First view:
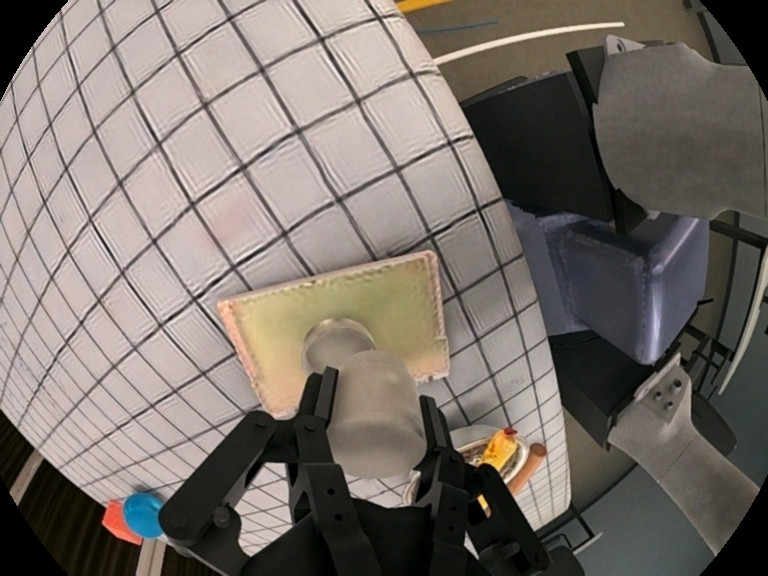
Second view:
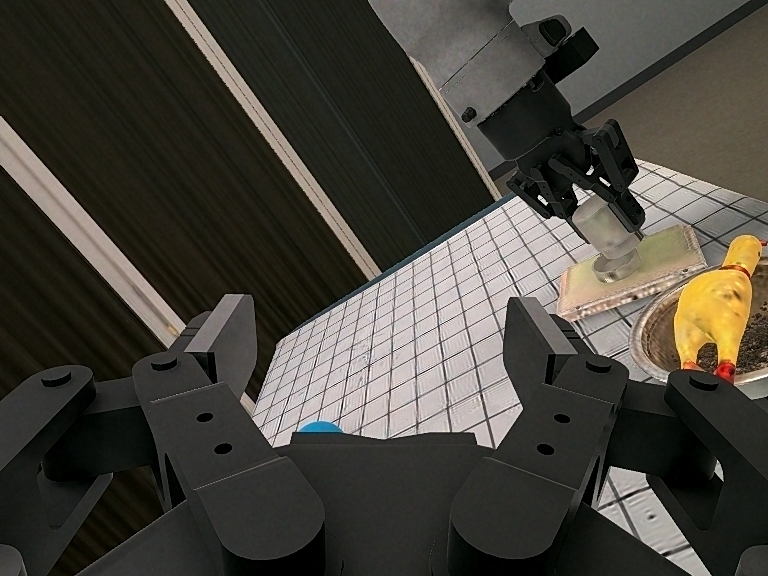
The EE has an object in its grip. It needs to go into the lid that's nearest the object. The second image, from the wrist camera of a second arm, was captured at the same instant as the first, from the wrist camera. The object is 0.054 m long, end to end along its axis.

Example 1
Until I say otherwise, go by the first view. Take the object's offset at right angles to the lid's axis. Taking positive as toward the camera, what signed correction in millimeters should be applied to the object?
+7.0 mm
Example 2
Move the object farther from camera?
No
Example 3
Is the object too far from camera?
Yes
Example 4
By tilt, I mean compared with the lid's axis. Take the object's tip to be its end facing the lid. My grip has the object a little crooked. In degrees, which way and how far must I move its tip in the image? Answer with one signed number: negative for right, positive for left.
10°
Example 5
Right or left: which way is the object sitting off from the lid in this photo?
right
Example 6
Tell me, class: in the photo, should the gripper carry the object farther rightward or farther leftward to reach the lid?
It should carry it farther leftward.
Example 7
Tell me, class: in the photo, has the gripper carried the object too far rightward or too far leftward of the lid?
It has carried it too far rightward.
